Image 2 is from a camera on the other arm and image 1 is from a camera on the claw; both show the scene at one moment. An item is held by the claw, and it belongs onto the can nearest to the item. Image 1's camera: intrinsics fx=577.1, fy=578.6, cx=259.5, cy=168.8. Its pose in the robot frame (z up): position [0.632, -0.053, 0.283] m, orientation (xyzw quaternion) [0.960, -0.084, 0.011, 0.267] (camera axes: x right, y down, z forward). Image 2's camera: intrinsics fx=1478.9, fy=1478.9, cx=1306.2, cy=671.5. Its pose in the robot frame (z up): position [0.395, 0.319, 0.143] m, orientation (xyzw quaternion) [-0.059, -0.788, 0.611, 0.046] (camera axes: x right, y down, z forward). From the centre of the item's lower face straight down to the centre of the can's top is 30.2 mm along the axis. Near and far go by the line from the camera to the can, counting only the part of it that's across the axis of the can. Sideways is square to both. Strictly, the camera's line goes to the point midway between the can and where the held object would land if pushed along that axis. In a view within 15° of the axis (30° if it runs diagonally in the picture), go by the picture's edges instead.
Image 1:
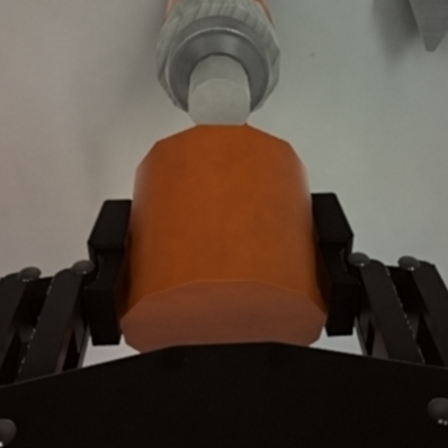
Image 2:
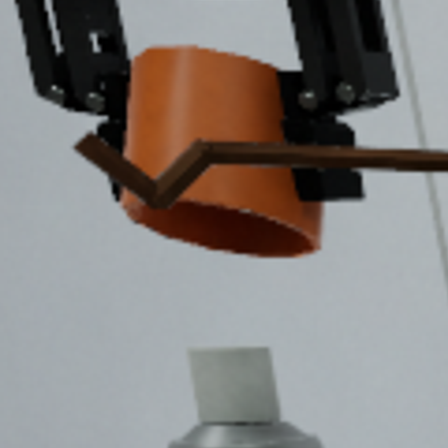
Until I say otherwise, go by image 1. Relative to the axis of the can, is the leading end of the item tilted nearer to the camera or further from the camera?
nearer
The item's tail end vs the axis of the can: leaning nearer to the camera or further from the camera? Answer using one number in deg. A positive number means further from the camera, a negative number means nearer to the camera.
19
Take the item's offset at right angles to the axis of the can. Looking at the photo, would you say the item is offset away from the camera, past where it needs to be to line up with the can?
Yes
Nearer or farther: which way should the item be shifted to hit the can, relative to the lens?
Nearer
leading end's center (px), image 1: [222, 182]
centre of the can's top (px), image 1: [219, 108]
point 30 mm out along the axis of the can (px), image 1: [220, 159]
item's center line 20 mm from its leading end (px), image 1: [223, 249]
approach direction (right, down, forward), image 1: [-0.07, -0.51, 0.86]
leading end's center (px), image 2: [225, 229]
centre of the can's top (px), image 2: [228, 346]
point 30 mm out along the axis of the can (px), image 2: [207, 229]
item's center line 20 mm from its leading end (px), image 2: [230, 156]
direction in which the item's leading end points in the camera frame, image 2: [-0.01, 1.00, -0.08]
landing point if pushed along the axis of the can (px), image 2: [245, 345]
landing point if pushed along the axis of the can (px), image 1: [221, 128]
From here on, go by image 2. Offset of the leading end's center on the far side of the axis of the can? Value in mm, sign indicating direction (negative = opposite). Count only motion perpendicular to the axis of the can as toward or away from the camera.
6
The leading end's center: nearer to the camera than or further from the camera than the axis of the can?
further
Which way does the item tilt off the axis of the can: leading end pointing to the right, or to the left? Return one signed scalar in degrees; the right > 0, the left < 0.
-11
